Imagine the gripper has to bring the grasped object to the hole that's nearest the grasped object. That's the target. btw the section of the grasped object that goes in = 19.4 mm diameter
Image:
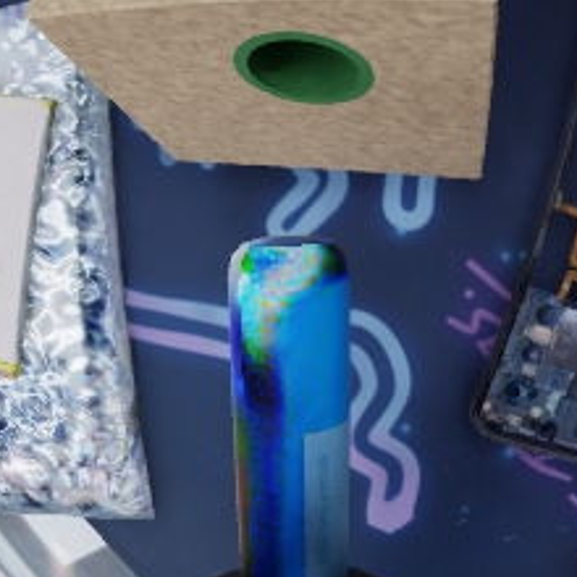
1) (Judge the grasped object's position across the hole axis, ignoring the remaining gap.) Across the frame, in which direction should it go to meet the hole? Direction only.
left

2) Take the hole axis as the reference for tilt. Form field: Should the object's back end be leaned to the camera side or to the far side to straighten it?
The back end should be leaned 17.4° to the camera side.

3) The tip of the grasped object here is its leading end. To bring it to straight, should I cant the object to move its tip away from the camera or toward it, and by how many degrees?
Tip away from the camera, 17.4°

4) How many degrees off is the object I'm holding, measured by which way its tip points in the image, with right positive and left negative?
-10.5°

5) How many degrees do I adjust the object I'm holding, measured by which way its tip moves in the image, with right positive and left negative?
10.5°
